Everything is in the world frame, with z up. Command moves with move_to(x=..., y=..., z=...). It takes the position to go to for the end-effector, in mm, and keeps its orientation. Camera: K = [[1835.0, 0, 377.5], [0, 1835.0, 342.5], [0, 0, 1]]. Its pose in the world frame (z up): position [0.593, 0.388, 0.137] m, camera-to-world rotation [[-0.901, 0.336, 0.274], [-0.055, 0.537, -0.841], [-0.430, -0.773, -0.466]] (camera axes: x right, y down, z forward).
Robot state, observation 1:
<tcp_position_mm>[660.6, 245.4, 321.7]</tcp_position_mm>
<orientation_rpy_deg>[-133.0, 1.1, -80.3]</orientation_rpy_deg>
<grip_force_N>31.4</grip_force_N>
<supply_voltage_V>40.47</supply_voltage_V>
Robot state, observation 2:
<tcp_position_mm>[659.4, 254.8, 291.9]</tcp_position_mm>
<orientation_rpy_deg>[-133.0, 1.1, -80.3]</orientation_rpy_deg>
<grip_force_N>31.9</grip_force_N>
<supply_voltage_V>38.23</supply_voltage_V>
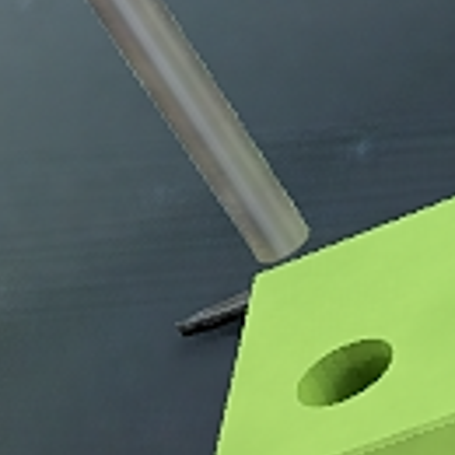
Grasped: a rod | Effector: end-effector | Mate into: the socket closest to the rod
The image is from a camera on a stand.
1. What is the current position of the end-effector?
[659.4, 254.8, 291.9]
